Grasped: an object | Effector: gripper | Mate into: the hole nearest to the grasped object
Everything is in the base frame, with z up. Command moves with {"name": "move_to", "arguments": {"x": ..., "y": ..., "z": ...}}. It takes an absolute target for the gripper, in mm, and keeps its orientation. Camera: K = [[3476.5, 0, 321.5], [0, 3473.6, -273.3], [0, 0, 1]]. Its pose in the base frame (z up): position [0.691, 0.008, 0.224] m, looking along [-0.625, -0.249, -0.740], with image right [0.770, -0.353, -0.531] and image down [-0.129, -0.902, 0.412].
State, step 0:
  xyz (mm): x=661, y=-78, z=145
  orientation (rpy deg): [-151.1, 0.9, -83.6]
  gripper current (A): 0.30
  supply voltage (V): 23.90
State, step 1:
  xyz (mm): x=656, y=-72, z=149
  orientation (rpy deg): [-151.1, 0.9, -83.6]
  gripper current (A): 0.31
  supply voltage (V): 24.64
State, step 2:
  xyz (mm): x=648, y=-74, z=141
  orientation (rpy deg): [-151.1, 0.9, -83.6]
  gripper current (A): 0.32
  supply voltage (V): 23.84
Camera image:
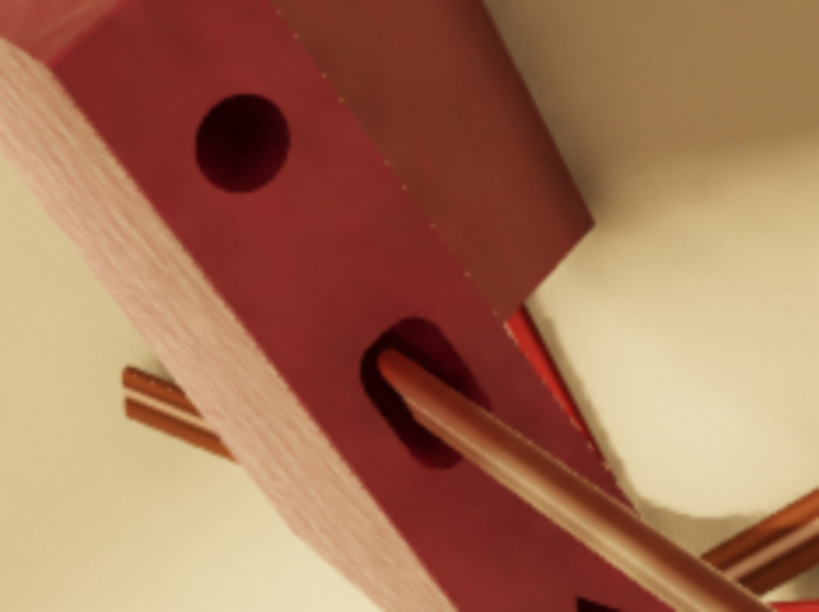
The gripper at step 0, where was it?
x=661, y=-78, z=145

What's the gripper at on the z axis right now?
141 mm

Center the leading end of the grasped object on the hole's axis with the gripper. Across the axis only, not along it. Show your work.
Now at x=648, y=-74, z=141
Move by x=2, y=-4, z=-2
x: 648 + 2 = 650
y: -74 - 4 = -78
z: 141 - 2 = 139
Answer: {"name": "move_to", "arguments": {"x": 650, "y": -78, "z": 139}}
